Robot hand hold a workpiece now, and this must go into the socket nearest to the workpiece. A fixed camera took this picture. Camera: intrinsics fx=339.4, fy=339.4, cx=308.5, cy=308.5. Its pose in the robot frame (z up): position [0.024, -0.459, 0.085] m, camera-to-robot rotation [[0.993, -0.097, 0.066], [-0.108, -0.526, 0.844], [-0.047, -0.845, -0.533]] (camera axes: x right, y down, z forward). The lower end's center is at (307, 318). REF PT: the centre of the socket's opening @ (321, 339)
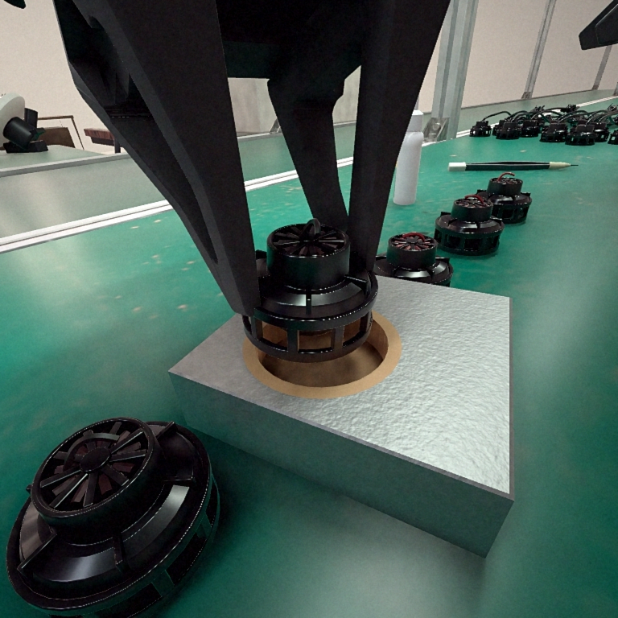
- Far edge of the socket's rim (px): (318, 305)
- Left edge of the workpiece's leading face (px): (243, 318)
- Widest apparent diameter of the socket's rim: 132 px
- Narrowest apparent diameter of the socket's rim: 82 px
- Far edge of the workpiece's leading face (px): (306, 284)
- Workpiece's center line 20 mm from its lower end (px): (308, 259)
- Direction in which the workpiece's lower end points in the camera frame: [-0.02, 0.81, 0.58]
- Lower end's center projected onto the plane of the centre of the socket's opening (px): (307, 330)
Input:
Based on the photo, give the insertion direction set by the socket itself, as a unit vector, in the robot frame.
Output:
[0.00, 0.00, -1.00]
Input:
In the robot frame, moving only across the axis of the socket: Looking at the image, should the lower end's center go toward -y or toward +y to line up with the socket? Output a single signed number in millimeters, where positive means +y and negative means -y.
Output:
-5.1
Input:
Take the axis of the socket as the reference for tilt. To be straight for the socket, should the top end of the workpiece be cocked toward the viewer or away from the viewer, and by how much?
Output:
Away from the viewer, 4°
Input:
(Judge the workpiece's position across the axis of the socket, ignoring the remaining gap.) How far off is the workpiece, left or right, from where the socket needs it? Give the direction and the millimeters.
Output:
3.9 mm left
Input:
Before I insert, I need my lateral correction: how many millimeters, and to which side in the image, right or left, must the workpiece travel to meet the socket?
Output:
3.9 mm, right
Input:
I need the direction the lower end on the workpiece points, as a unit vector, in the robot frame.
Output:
[-0.06, 0.07, -1.00]
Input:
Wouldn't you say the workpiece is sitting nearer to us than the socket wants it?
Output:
No
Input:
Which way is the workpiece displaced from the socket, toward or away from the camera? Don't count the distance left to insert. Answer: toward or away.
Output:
away
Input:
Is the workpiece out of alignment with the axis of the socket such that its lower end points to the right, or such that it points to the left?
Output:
Left
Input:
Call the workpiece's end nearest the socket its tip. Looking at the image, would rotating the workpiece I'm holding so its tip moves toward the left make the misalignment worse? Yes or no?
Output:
Yes
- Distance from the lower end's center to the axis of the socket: 6.2 mm
